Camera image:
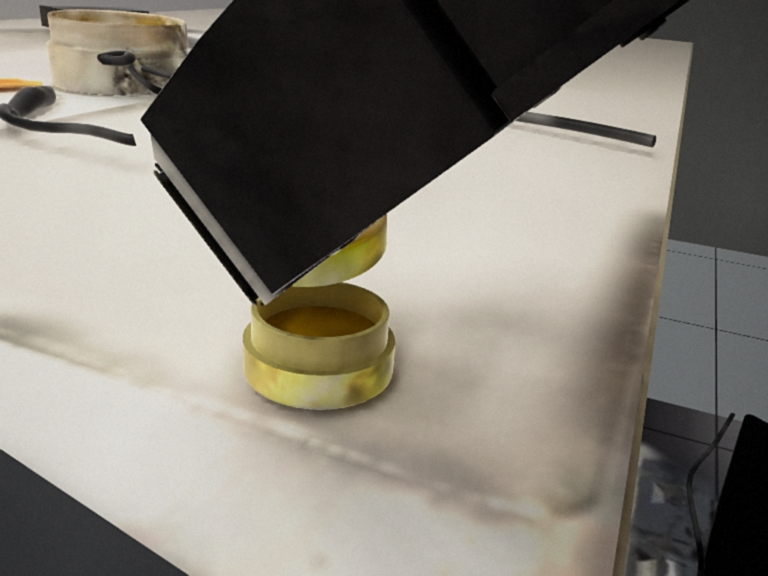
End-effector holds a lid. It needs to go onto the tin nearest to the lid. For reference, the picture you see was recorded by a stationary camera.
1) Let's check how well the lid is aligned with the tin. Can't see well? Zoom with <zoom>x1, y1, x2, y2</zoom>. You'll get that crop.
<zoom>180, 100, 450, 370</zoom>
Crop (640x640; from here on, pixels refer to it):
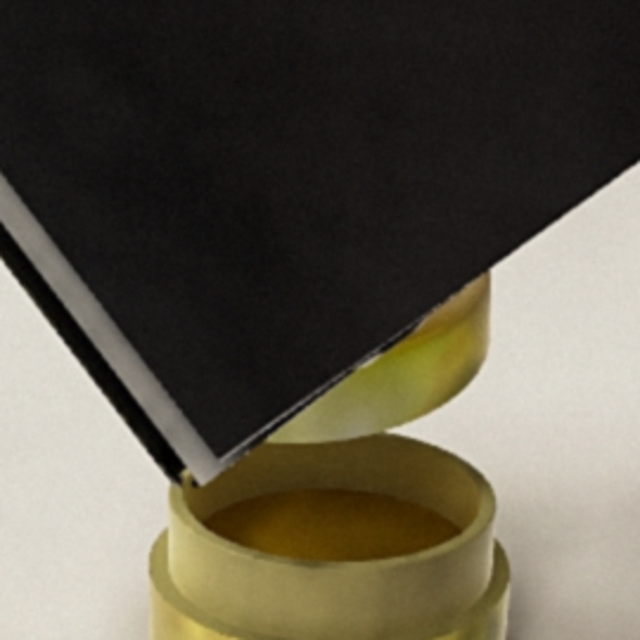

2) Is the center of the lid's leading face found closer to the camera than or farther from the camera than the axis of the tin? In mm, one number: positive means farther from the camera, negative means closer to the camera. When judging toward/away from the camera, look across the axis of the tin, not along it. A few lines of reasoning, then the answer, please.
Bottom at (309, 336), tin at (333, 491)
Gap along the axis ≈ 10.8 mm
Pushed straight on, it lands at (305, 455)
Its miss has a component of 34.8 px farther from the camera
Scale that way ≈ 5.07 px/mm
Offset = 34.8 / 5.07 = 6.9 mm
Answer: 6.9

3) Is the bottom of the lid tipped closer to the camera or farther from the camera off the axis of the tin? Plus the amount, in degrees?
12° farther

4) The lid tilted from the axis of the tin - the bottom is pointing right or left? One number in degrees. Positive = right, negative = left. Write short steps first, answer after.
Bottom at (309, 336)
10 mm back along its center line: (302, 230)
If it were straight, that would be at (312, 220)
The difference has a component of 9.5 px left
At about 12.55 px/mm, that's 9.5 / 12.55 = 0.8 mm
Its tail end leans asin(0.8 / 10) = 5° that way, so its bottom points right
Answer: 5

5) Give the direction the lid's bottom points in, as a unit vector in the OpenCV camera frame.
[-0.01, 0.81, 0.59]
